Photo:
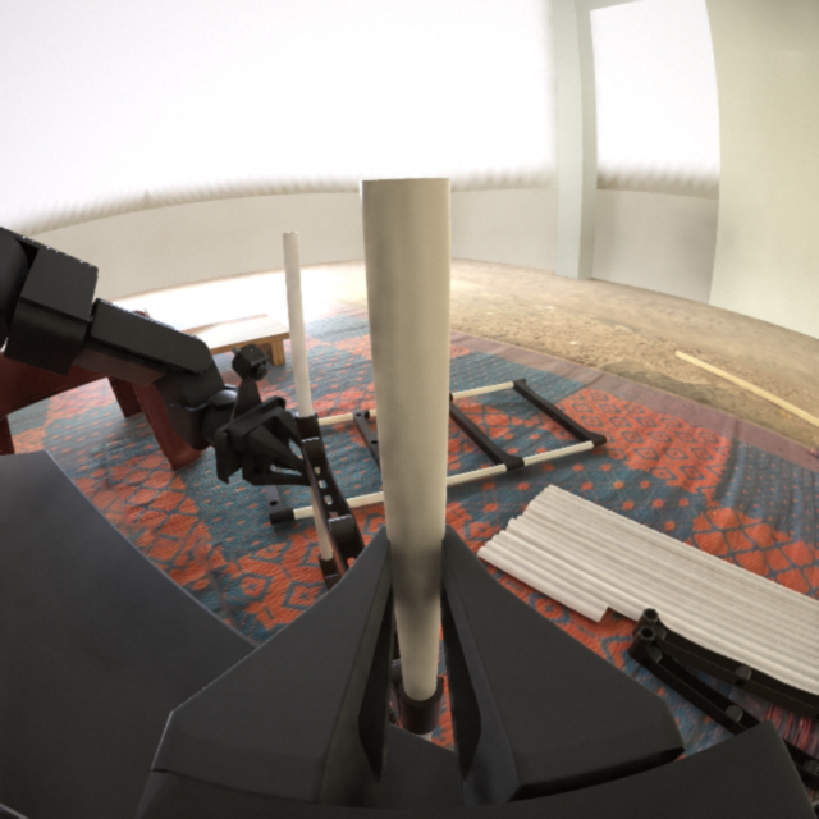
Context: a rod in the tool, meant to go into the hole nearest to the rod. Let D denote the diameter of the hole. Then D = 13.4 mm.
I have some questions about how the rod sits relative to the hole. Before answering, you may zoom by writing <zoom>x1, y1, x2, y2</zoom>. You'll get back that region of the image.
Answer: <zoom>330, 590, 460, 720</zoom>
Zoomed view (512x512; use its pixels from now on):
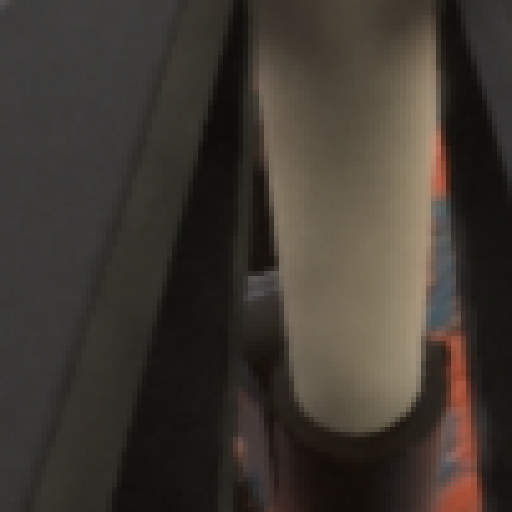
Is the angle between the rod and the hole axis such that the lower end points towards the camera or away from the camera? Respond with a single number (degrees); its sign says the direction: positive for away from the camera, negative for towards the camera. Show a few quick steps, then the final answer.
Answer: Lower end at [356, 378]
50 mm back along its center line: [351, 178]
If it were straight, that would be at [361, 120]
The difference has a component of 56.0 px towards the camera
At about 9.31 px/mm, that's 56.0 / 9.31 = 6.0 mm
Its tail end leans asin(6.0 / 50) = 7° that way, so its lower end points away from the camera
Final answer: 7
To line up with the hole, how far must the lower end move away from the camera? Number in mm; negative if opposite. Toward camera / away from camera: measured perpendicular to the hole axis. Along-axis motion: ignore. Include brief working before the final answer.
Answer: Lower end at [356, 378], hole at [360, 386]
Gap along the axis ≈ 1.7 mm
Pushed straight in, it lands at [356, 385]
Its miss has a component of 0.8 px away from the camera
Scale that way ≈ 7.71 px/mm
Offset = 0.8 / 7.71 = 0.1 mm
Final answer: -0.1
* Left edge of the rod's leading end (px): [293, 377]
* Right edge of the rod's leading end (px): [419, 379]
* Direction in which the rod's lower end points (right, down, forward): [0.03, 0.85, 0.53]
